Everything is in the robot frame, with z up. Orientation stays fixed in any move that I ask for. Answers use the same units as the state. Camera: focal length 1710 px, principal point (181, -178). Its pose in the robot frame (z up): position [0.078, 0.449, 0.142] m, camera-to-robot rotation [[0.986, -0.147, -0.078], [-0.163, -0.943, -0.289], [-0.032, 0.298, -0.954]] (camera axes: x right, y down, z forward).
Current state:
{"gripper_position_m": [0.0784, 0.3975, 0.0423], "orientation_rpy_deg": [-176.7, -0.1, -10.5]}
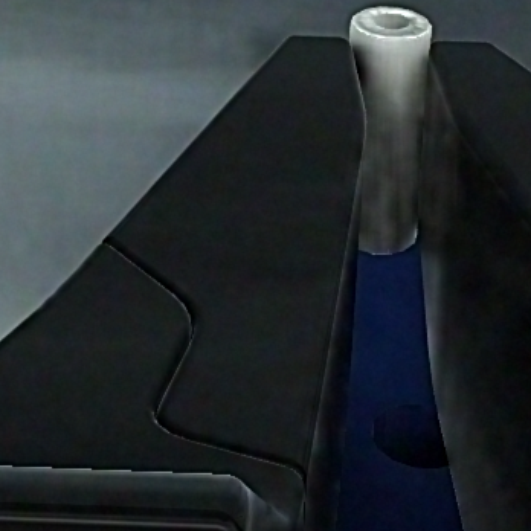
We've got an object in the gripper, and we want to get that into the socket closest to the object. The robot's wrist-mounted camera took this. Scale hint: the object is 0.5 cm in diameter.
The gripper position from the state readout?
[0.0784, 0.3975, 0.0423]
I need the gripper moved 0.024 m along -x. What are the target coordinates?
[0.0544, 0.3975, 0.0423]
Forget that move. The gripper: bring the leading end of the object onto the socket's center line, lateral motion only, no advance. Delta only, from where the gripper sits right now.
[0.0039, -0.0007, -0.0021]
